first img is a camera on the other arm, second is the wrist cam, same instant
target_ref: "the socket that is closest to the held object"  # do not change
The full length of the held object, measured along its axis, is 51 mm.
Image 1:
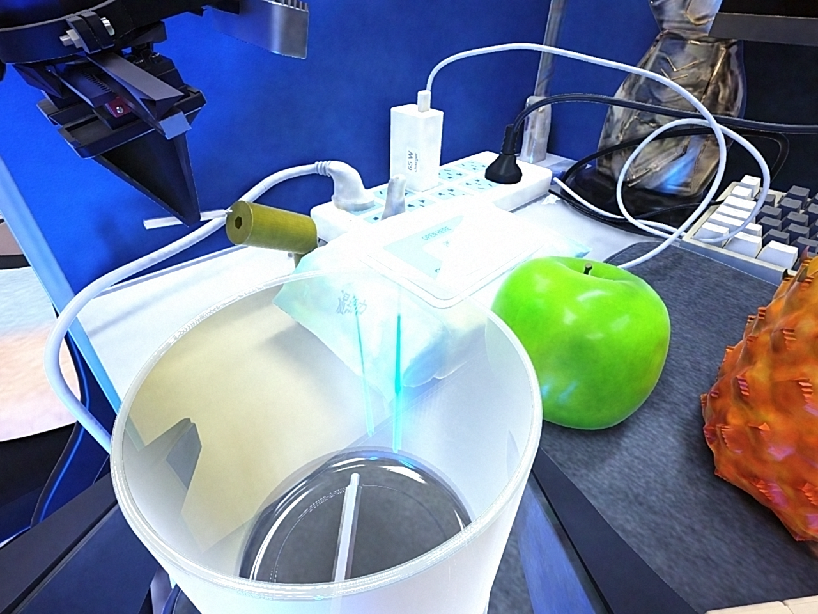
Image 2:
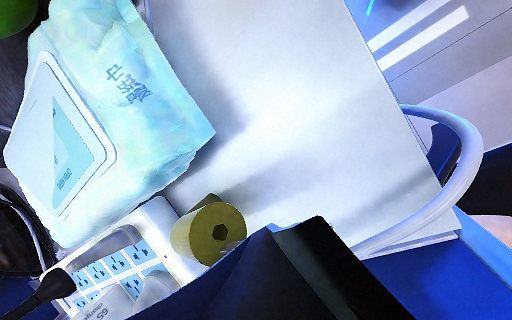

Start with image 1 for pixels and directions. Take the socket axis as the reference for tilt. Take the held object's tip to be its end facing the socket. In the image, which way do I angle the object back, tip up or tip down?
Tip down

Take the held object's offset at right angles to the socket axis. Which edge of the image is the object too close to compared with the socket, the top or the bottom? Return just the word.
top

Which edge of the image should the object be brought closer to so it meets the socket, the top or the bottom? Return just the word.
bottom

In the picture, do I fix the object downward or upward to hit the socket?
Fix it downward in the picture.

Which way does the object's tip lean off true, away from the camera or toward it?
Toward

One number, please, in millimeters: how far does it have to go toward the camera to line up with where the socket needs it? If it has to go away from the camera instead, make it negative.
+4.5 mm
